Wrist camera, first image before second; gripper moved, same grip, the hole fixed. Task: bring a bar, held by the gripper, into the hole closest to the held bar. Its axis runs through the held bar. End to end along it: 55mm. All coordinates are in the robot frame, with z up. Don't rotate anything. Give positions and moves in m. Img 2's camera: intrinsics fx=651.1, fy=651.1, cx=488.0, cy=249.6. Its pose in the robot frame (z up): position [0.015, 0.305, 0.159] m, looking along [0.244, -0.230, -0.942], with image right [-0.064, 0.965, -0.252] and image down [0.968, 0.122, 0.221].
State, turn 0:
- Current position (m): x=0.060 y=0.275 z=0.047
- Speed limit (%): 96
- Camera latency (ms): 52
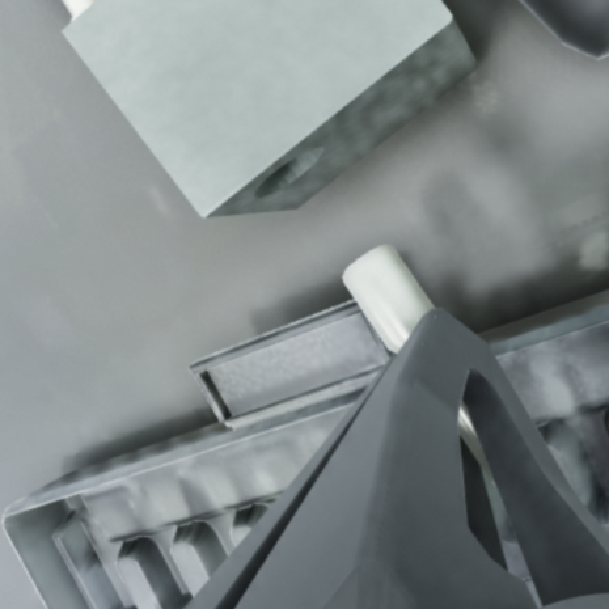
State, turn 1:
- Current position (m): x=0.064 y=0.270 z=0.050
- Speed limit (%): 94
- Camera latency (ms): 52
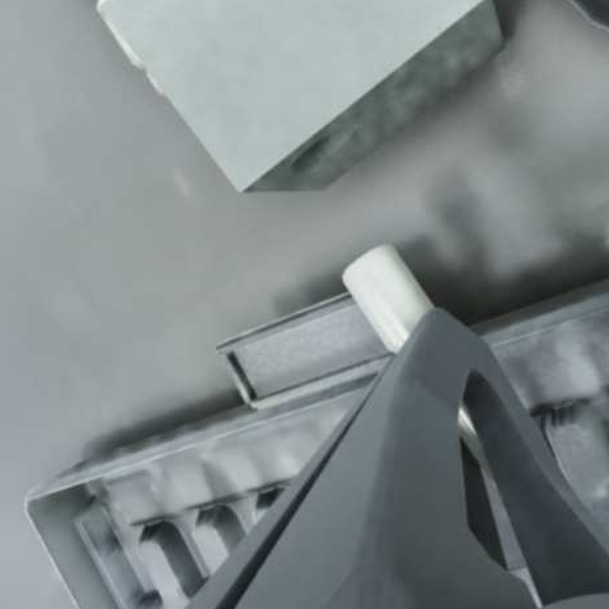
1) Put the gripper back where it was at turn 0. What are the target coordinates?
x=0.060 y=0.275 z=0.047
